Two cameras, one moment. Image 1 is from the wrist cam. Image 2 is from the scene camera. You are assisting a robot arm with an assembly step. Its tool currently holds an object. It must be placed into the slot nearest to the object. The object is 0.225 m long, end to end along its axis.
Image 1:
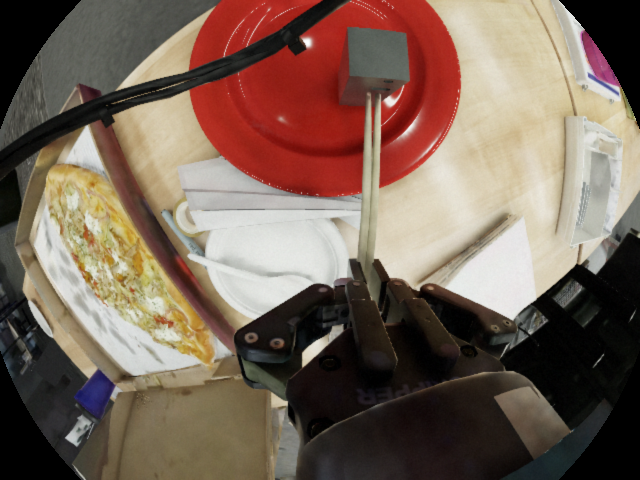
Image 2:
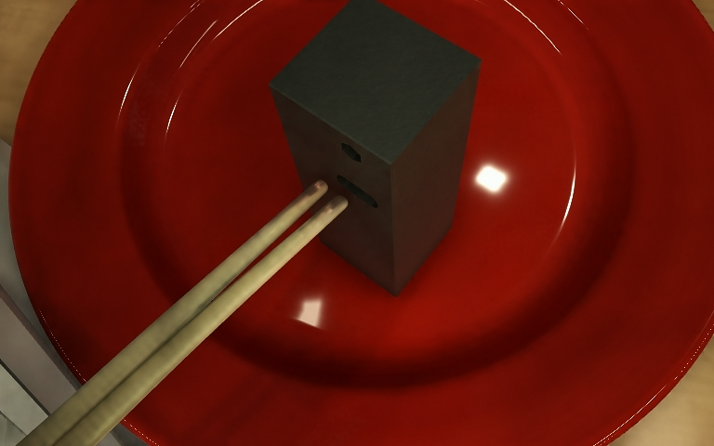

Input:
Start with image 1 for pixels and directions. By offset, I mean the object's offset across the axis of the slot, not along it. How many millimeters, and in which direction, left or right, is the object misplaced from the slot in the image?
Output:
5.2 mm, left
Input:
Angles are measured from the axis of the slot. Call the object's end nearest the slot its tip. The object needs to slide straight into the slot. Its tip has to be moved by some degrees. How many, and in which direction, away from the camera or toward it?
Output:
9 degrees, toward the camera.
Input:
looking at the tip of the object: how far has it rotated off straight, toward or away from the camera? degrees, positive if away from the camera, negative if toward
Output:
+9°
